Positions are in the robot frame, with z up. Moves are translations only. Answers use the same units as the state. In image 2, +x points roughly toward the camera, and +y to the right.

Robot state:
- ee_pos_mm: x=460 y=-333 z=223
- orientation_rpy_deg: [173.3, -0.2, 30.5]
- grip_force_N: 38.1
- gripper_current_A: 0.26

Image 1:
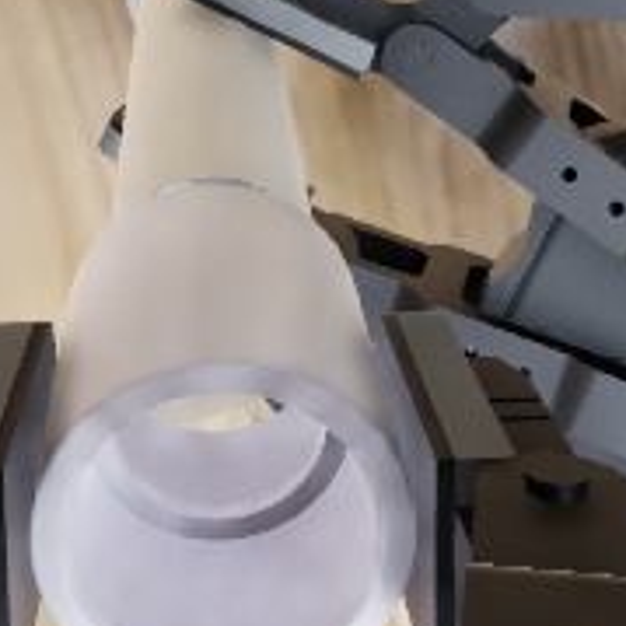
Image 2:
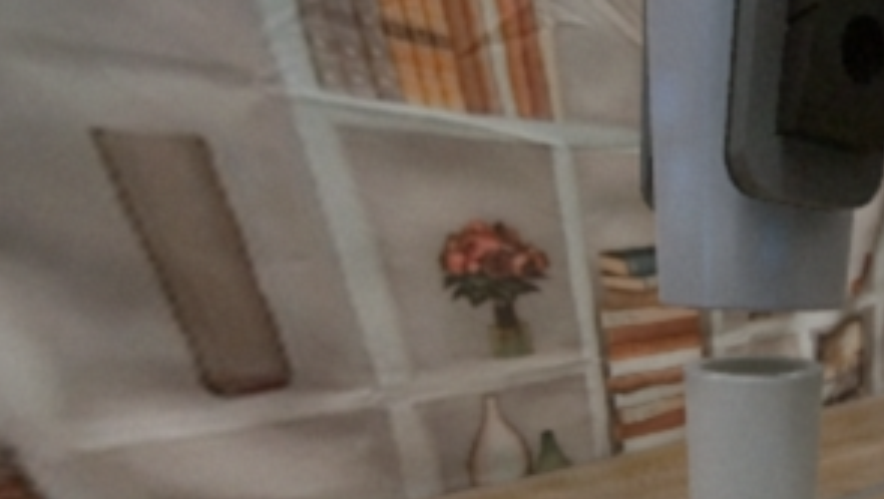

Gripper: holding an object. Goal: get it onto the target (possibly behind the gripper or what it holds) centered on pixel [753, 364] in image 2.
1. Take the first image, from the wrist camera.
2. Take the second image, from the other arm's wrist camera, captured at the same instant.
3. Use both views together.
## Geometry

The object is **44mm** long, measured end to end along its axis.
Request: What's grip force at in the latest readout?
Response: 38.1 N
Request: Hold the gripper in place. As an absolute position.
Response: x=460 y=-333 z=223
